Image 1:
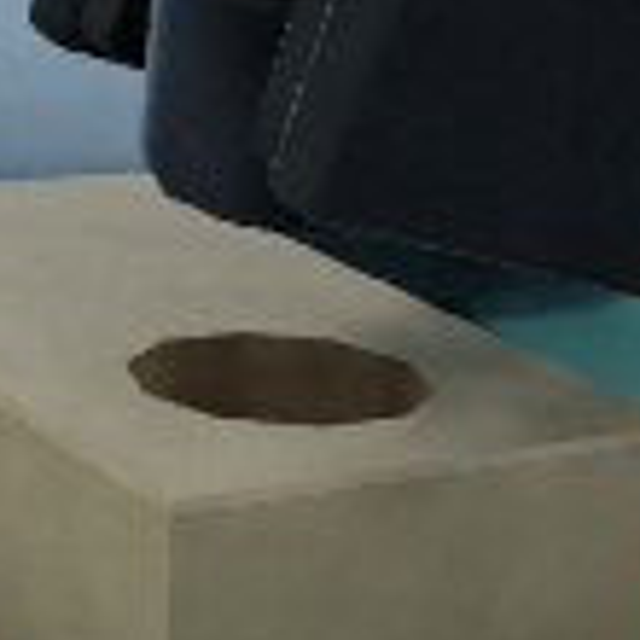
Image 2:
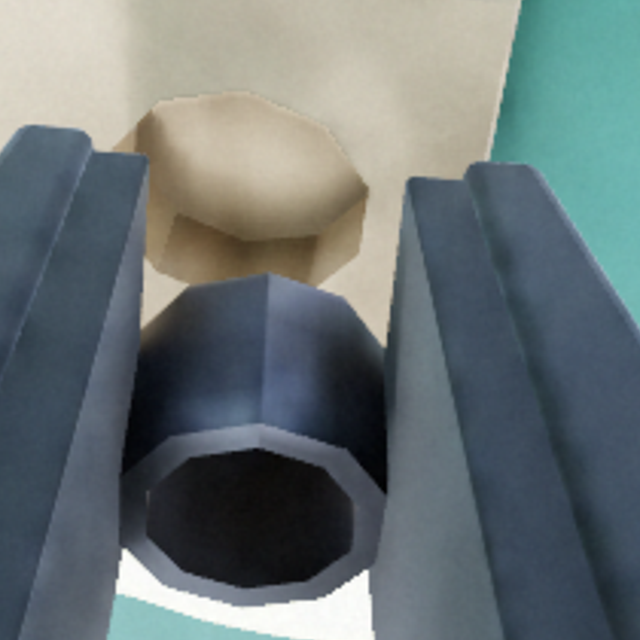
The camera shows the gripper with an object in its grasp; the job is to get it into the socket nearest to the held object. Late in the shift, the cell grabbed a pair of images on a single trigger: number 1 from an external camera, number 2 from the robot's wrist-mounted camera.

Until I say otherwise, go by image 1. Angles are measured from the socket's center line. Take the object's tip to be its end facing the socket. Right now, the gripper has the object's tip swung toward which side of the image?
Left
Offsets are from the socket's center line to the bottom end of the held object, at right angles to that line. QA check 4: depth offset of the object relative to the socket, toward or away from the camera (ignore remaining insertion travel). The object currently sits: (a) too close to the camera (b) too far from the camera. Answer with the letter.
a
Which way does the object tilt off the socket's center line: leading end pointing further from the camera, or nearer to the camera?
further
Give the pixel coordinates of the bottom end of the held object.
(289, 185)
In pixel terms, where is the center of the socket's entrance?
(281, 377)
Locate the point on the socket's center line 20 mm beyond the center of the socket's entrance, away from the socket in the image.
(300, 0)
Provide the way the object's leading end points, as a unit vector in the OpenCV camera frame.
[-0.17, 0.82, 0.54]
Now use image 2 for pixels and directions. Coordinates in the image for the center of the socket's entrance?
(236, 202)
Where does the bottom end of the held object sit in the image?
(259, 367)
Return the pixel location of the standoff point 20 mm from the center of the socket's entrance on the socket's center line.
(166, 437)
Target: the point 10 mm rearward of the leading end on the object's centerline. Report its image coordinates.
(251, 509)
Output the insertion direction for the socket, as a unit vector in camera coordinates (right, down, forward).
[0.16, -0.54, 0.83]
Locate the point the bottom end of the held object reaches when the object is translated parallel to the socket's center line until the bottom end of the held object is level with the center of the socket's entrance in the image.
(289, 240)
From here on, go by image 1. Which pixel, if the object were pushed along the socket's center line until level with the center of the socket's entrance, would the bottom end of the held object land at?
(278, 401)
